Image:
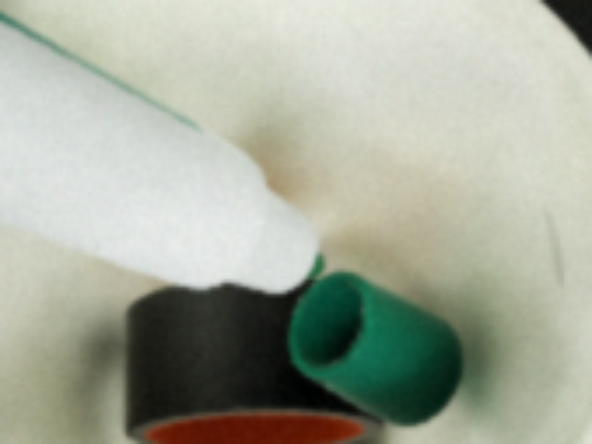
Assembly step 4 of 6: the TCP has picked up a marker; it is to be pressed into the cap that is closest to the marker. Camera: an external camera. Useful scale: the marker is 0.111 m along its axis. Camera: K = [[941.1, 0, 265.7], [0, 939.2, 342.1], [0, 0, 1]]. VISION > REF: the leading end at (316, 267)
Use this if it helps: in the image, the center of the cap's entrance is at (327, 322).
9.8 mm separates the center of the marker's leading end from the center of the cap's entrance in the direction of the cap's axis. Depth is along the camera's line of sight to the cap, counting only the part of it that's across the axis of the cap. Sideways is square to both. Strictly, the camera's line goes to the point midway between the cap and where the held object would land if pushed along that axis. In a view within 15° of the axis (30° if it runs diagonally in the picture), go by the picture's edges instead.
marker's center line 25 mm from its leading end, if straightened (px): (182, 181)
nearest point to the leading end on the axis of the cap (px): (283, 296)
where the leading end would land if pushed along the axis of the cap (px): (360, 295)
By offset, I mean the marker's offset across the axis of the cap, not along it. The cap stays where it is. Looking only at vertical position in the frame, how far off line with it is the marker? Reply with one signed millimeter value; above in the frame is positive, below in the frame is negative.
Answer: +5.8 mm
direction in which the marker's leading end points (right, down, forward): [0.62, 0.21, 0.76]
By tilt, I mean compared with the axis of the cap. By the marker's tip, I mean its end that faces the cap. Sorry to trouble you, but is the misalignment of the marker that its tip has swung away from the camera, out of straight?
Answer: Yes
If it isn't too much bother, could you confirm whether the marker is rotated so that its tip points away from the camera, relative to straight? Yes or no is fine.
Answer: Yes
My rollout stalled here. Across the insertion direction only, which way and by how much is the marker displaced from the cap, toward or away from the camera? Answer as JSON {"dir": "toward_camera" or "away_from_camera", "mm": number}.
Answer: {"dir": "toward_camera", "mm": 2.7}
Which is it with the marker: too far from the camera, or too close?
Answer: Too close to the camera, 2.7 mm.
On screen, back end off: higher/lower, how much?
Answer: Lower, 5.3°
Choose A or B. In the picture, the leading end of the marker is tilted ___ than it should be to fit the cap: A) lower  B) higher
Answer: B
